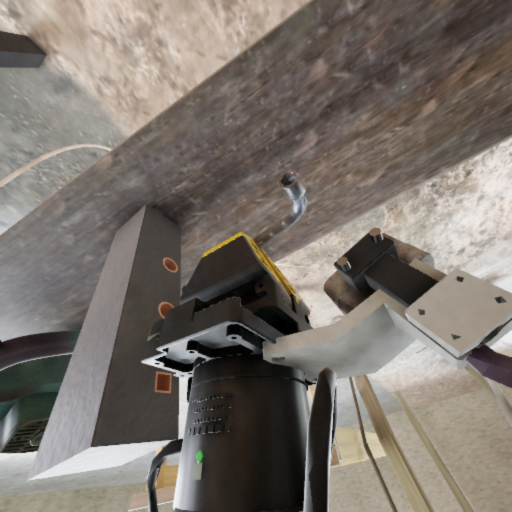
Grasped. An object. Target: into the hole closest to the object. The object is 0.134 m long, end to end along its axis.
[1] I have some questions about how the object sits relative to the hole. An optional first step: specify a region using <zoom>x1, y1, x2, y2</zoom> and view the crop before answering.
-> <zoom>120, 260, 220, 360</zoom>
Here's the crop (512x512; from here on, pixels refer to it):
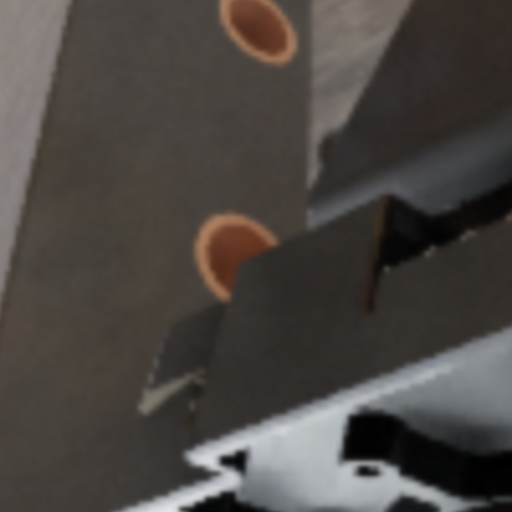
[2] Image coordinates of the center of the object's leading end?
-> [345, 168]
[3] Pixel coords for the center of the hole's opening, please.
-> [244, 262]
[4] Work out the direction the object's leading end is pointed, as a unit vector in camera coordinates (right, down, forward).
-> [-0.78, 0.56, 0.26]
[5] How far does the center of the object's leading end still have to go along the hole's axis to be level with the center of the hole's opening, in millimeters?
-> 24.5 mm
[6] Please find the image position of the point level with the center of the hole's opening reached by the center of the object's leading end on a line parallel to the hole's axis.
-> [250, 235]
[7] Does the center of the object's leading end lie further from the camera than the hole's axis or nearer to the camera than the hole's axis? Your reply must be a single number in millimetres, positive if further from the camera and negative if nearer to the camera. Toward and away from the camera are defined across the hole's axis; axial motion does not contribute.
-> 5.2
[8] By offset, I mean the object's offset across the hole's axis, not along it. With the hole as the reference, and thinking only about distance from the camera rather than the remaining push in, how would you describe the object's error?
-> Further from the camera than the target
